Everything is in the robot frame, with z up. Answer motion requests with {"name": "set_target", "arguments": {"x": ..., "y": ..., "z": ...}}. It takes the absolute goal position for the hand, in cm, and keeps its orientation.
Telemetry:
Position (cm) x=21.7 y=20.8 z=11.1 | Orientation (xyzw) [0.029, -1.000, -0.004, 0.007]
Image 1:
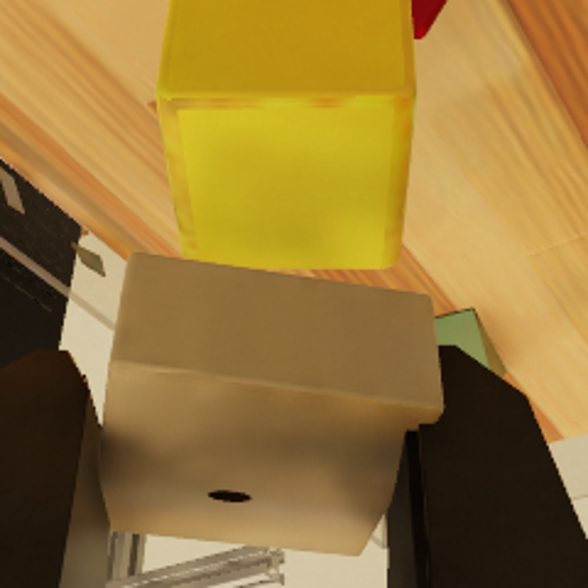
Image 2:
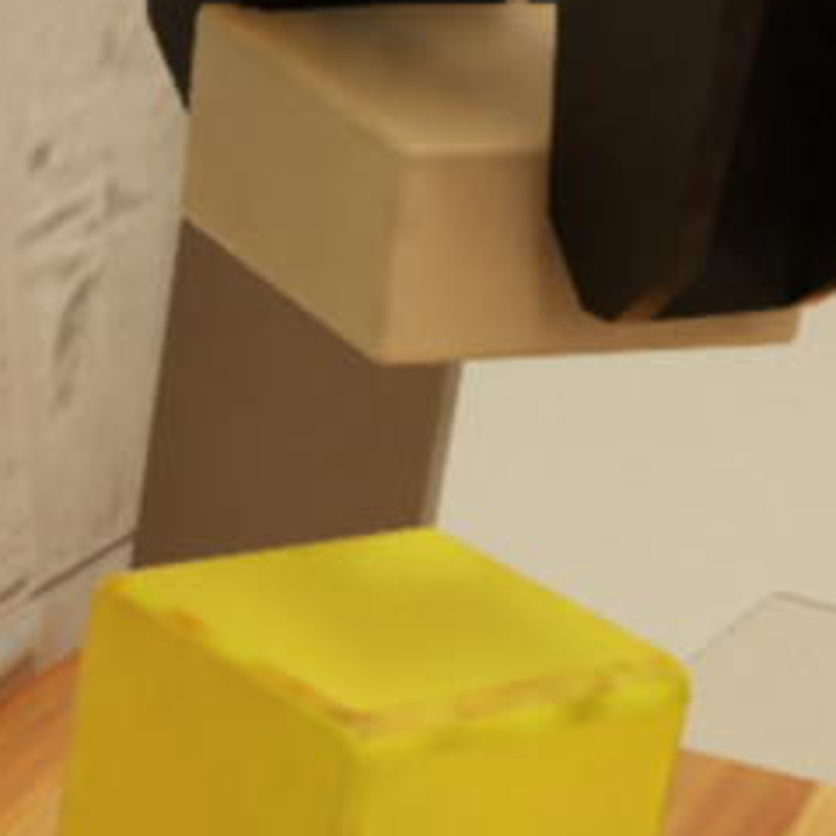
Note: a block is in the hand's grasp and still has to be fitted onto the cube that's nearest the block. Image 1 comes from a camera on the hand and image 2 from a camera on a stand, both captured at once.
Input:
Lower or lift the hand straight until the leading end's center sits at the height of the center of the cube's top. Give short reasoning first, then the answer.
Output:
Now at x=21.7 y=20.8 z=11.1
Move by x=0.0 y=0.0 z=-2.4
x: 21.7 + 0.0 = 21.7
y: 20.8 + 0.0 = 20.8
z: 11.1 - 2.4 = 8.7
Answer: {"name": "set_target", "arguments": {"x": 21.7, "y": 20.8, "z": 8.7}}
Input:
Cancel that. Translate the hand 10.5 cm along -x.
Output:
{"name": "set_target", "arguments": {"x": 11.2, "y": 20.8, "z": 11.1}}
